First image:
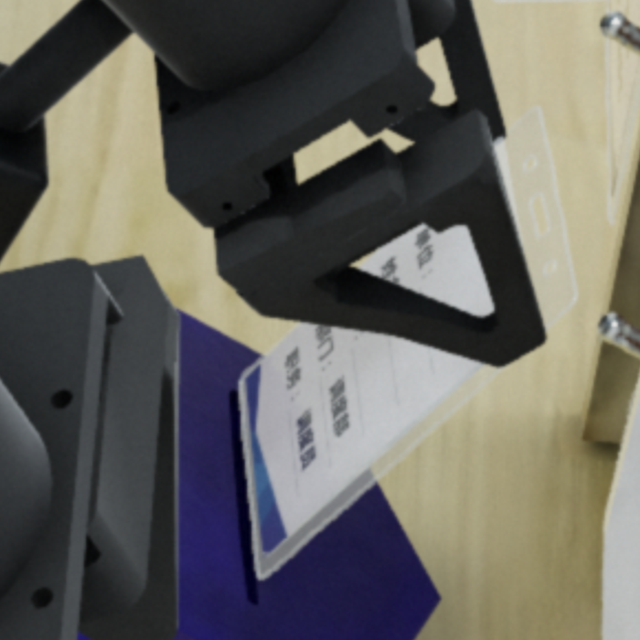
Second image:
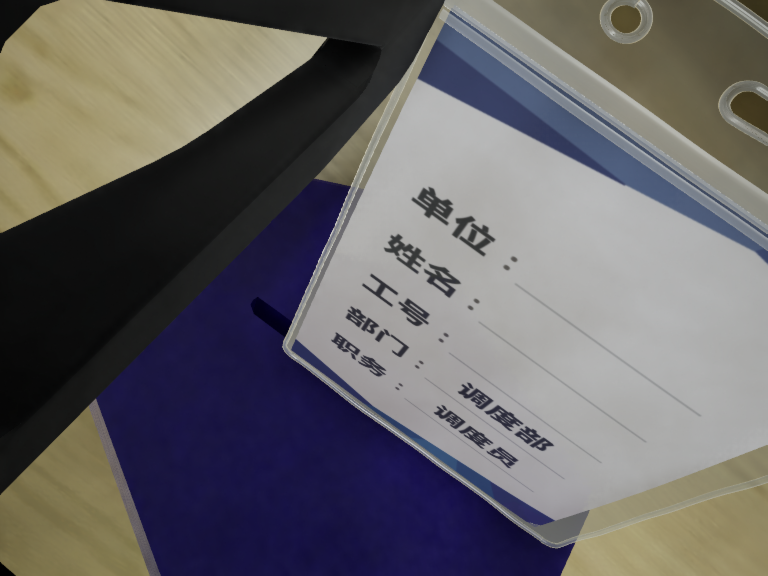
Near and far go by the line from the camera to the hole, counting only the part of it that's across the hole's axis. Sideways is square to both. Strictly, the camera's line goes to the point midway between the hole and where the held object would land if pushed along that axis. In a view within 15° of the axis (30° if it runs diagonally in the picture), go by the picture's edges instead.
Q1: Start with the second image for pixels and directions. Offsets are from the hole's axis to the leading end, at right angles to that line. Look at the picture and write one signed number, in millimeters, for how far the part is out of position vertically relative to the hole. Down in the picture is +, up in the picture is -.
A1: +16.3 mm
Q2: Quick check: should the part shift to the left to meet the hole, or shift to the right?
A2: It should shift to the left.
